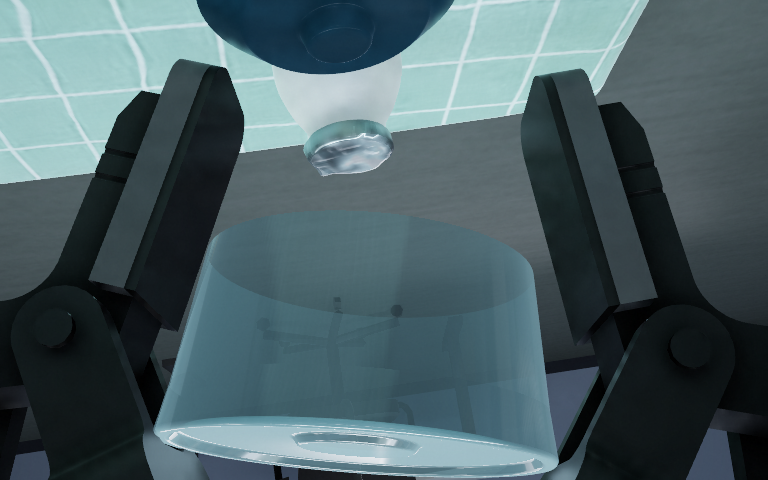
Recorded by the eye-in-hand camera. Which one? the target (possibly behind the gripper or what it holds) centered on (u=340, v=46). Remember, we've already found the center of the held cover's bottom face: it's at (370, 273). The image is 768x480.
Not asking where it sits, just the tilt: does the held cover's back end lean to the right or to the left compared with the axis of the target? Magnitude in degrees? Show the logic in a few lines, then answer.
Leading end at (370, 273)
20 mm back along its center line: (359, 409)
If it were straight, that would be at (390, 408)
The difference has a component of 30.6 px to the left
At about 7.17 px/mm, that's 30.6 / 7.17 = 4.3 mm
Its back end leans asin(4.3 / 20) = 12° that way, so its leading end points to the right
Final answer: Left, 12 degrees
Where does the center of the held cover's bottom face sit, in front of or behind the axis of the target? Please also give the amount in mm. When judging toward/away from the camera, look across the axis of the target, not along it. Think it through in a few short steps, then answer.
Leading end at (370, 273), target at (340, 46)
Gap along the axis ≈ 35.0 mm
Pushed straight on, it lands at (339, 69)
Its miss has a component of 22.7 px away from the viewer
Scale that way ≈ 3.47 px/mm
Offset = 22.7 / 3.47 = 6.5 mm
Final answer: Behind, 6.5 mm
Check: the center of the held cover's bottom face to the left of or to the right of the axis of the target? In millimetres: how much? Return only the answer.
Left, 0.7 mm
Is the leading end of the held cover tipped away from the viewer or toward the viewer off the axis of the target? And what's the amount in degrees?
Away, 1 degree
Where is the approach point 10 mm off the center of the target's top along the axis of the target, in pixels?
(349, 103)
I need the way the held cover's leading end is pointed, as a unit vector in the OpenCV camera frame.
[0.07, -0.93, 0.36]
